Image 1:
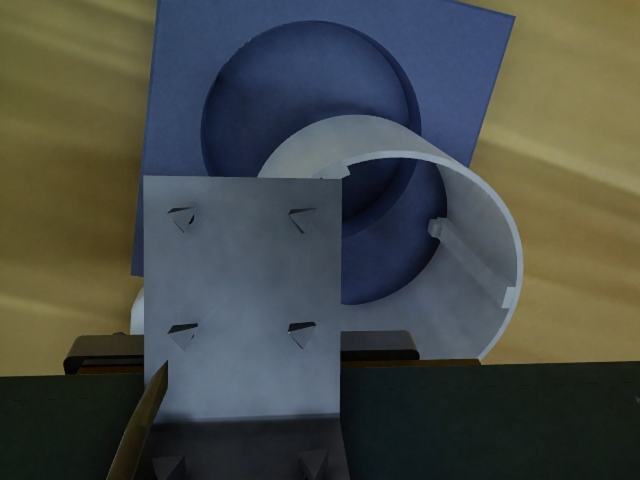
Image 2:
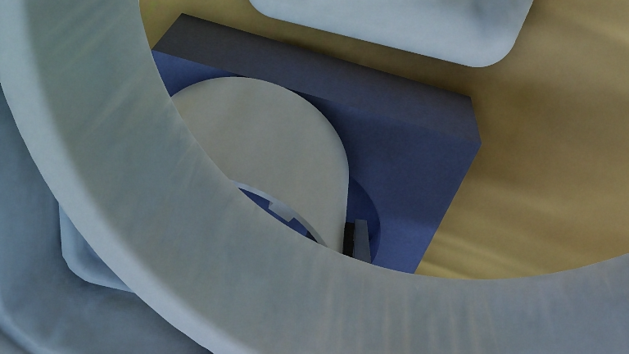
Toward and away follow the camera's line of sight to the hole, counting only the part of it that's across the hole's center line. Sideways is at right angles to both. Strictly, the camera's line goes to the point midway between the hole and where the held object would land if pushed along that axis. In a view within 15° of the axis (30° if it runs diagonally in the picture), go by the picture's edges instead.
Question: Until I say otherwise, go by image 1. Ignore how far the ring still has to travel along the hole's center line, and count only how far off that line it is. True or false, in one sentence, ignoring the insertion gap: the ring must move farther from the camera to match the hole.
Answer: False, it must not move farther from the camera.
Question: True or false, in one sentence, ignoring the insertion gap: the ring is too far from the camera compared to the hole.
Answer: True, it is too far from the camera.
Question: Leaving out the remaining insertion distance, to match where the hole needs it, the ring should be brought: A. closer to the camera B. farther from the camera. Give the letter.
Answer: A
